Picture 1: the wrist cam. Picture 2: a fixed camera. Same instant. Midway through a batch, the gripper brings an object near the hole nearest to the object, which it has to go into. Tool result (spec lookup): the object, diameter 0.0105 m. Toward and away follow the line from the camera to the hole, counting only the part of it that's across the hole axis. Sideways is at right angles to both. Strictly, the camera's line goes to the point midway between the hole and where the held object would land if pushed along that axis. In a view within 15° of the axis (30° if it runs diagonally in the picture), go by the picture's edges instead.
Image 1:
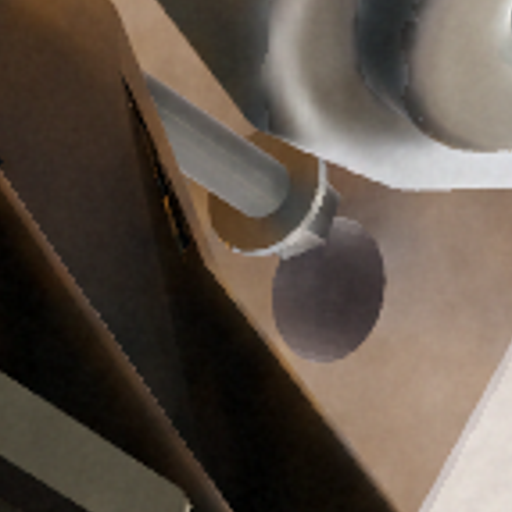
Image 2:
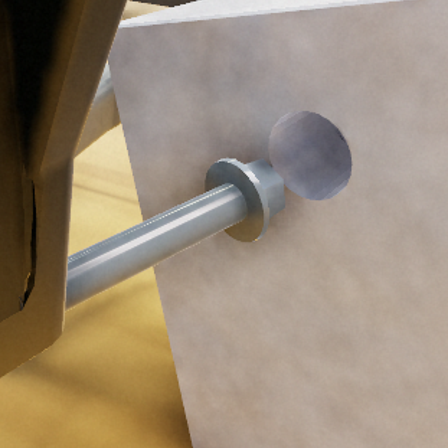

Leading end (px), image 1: (304, 216)
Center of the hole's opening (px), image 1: (327, 289)
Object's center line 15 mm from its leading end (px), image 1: (197, 144)
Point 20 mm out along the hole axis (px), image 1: (153, 246)
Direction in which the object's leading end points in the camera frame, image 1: [0.58, 0.44, 0.68]
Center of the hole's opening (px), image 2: (308, 156)
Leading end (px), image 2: (268, 184)
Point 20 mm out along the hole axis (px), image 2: (212, 222)
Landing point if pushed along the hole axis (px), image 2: (281, 175)
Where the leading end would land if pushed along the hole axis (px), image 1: (331, 223)
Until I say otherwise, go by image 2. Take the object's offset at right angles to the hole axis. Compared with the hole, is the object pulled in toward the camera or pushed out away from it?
Pushed out
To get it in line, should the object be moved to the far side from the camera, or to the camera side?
To the camera side, 5.3 mm.
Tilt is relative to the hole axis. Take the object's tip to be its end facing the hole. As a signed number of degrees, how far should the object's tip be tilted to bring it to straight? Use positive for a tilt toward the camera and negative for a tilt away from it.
-10.6°
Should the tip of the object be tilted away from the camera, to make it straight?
Yes
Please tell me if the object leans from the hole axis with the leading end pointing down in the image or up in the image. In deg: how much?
Down, 6.5 degrees
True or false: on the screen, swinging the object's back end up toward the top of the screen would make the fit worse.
True
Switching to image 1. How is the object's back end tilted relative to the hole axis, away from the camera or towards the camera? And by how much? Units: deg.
Towards, 4.0 degrees
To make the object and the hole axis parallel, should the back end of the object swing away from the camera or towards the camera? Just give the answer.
Away
